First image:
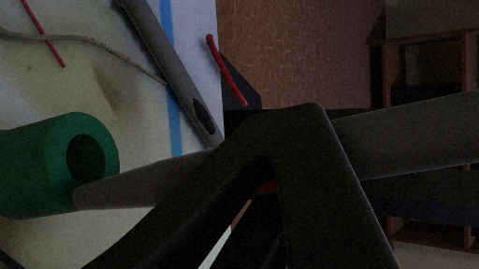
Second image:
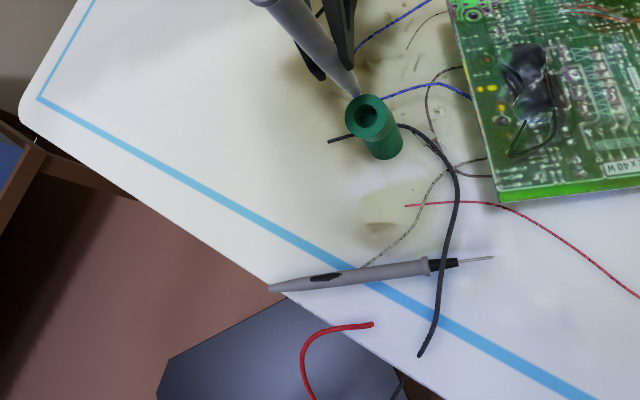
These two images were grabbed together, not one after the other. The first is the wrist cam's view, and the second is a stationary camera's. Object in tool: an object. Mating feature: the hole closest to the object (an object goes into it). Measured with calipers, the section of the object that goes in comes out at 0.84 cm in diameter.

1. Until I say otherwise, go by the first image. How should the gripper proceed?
Swing the object's rear end 3.0° farther from the camera, pivoting on its leading end. Move the object 9.3 mm up in the image and 10.5 mm farther from the camera. Then push it straight in.
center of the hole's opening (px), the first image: (86, 159)
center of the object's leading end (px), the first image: (81, 198)
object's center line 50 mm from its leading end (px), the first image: (272, 164)
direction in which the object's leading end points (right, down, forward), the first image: [-0.87, 0.19, 0.45]
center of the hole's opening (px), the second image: (365, 116)
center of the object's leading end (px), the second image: (356, 91)
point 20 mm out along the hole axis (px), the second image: (357, 110)
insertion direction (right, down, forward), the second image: [0.34, -0.07, 0.94]
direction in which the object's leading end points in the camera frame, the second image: [0.31, -0.03, 0.95]
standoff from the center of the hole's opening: 6.0 mm
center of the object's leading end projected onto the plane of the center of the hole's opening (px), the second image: (358, 93)
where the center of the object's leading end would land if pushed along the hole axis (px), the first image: (62, 201)
